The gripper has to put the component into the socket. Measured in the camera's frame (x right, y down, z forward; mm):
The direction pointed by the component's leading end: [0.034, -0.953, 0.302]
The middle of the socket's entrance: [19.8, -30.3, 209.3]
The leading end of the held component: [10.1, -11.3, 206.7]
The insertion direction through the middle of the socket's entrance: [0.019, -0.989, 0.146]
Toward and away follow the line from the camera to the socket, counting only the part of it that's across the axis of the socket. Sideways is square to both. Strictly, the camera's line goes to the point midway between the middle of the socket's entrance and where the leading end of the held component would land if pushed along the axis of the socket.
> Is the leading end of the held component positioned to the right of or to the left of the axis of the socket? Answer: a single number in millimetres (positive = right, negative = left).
-9
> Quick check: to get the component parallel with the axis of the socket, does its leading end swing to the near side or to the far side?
near side
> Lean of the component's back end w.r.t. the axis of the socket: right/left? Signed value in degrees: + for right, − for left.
0
